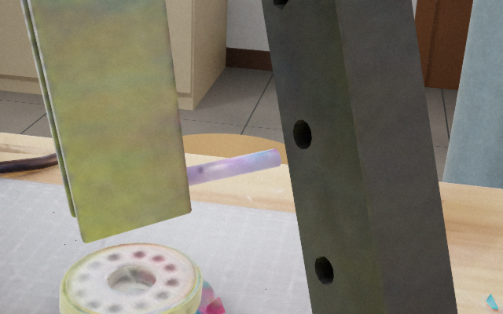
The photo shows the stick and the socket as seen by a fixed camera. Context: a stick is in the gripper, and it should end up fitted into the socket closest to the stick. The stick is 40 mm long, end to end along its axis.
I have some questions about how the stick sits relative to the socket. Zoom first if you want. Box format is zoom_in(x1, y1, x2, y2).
zoom_in(170, 90, 330, 250)
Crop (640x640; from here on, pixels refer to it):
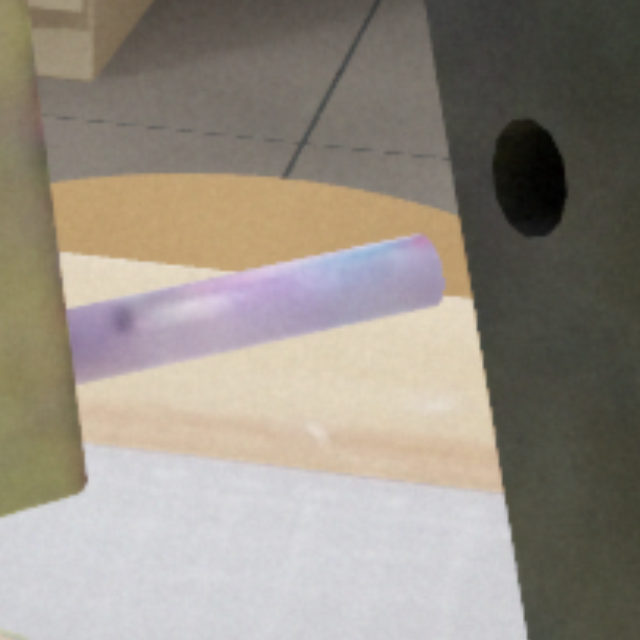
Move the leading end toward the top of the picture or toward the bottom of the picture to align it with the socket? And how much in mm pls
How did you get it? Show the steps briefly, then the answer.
Leading end at [428, 270], socket at [529, 178]
Gap along the axis ≈ 10.3 mm
Pushed straight in, it lands at [543, 245]
Its miss has a component of 67.7 px toward the bottom of the picture
Scale that way ≈ 13.53 px/mm
Offset = 67.7 / 13.53 = 5.0 mm
Answer: 5.0 mm up
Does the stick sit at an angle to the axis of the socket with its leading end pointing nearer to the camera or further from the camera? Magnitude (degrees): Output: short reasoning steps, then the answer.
If it were straight, the stick would be seen about 58° from end-on
It's seen about 68° from end-on
Its tail end leans 68 - 58 = 10° further from the camera, so its leading end points nearer to the camera
Answer: 10 degrees nearer
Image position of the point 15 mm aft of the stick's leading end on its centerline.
[236, 312]
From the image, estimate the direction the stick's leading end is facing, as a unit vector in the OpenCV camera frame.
[0.92, -0.20, 0.34]
